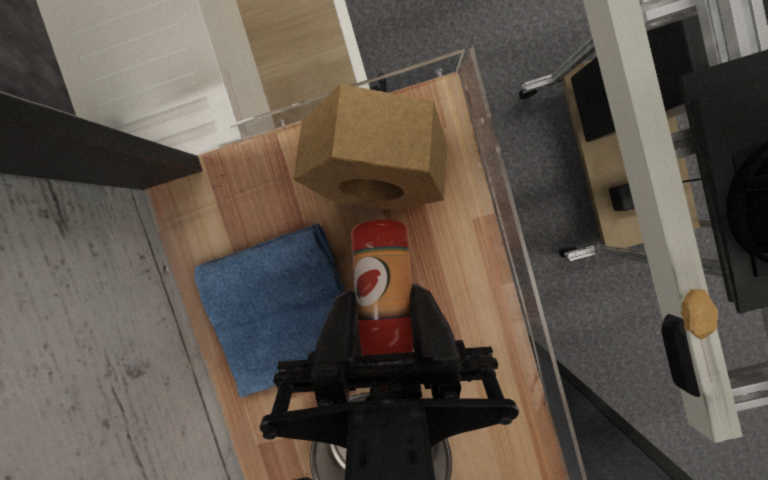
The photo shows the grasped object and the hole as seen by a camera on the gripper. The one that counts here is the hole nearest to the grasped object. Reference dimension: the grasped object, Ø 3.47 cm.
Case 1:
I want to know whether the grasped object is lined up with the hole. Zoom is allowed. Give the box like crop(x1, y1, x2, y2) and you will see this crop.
crop(200, 120, 460, 380)
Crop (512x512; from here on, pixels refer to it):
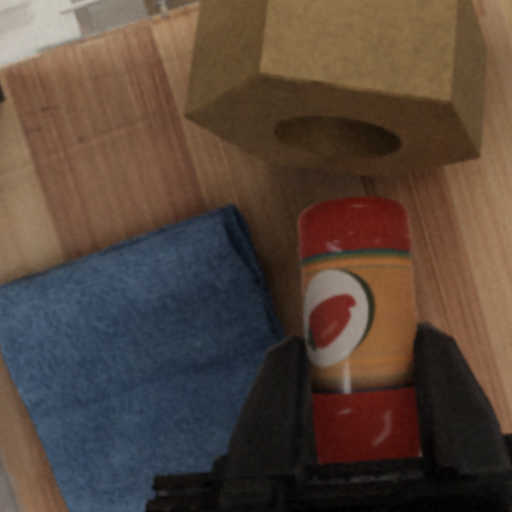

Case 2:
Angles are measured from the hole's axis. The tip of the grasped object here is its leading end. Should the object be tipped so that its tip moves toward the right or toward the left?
Its tip should move toward the right.

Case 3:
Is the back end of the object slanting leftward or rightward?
It slants rightward.

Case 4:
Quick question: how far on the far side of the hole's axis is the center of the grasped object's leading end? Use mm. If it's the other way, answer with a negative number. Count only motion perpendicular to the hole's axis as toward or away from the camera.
14

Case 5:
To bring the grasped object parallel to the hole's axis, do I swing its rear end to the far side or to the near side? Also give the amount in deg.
Far side, 3 degrees

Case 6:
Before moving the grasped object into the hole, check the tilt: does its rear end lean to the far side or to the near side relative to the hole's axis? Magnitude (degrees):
Near side, 3 degrees
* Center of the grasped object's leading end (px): [352, 207]
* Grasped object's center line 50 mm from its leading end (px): [364, 374]
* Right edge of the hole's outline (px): [401, 146]
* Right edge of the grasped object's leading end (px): [404, 204]
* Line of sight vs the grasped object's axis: 77 degrees
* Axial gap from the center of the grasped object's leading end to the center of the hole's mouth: 16 mm
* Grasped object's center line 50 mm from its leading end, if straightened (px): [337, 373]
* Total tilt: 9 degrees
